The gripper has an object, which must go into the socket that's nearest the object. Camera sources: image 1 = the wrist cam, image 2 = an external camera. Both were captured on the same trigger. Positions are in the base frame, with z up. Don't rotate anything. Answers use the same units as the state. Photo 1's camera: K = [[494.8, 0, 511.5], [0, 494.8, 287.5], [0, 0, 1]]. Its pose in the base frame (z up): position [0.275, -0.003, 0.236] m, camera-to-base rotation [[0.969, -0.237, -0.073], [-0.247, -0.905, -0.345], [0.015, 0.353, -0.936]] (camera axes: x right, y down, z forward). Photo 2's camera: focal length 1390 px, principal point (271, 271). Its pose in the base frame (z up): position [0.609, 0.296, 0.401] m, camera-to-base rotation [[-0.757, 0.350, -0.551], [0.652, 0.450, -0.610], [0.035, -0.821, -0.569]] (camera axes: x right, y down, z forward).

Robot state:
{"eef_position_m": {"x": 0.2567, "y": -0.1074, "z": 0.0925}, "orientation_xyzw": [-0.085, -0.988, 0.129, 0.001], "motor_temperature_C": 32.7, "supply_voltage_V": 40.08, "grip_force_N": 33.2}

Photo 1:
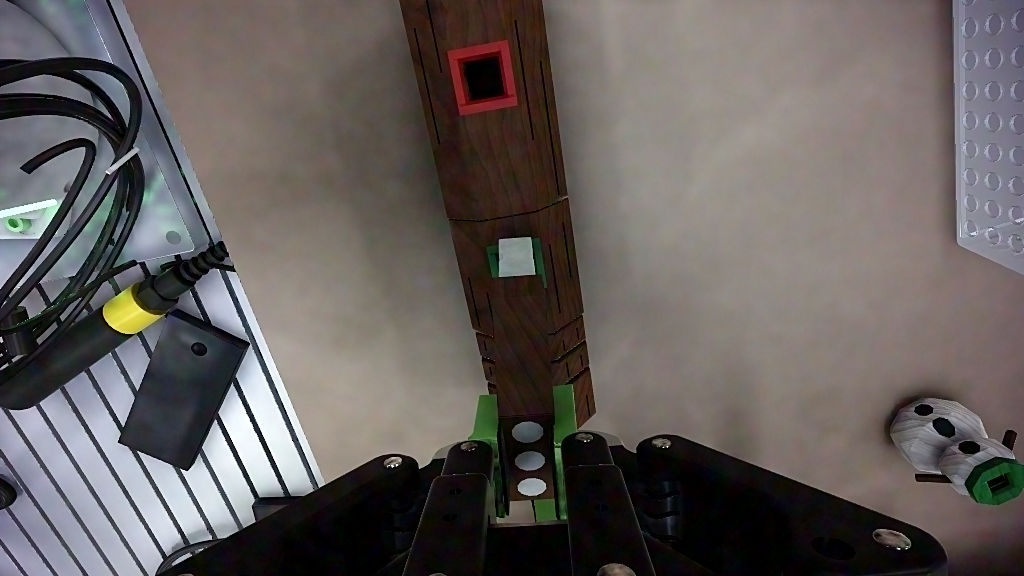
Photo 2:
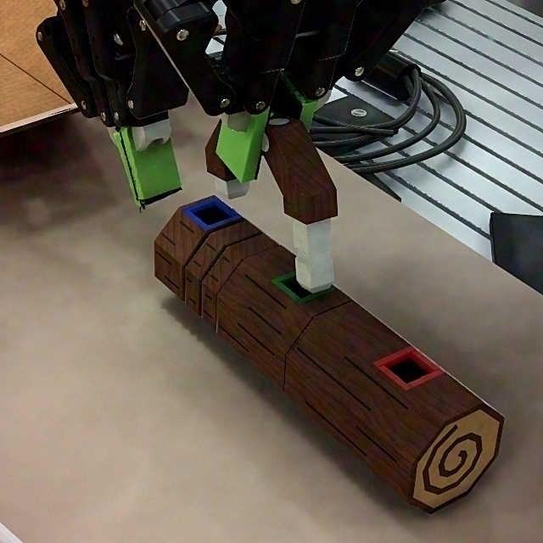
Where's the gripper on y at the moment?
-0.1074 m
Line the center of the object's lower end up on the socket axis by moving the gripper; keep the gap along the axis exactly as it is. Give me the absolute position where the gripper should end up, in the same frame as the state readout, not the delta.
{"x": 0.2551, "y": -0.1165, "z": 0.0925}
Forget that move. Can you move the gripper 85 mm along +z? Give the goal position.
{"x": 0.2567, "y": -0.1074, "z": 0.1775}
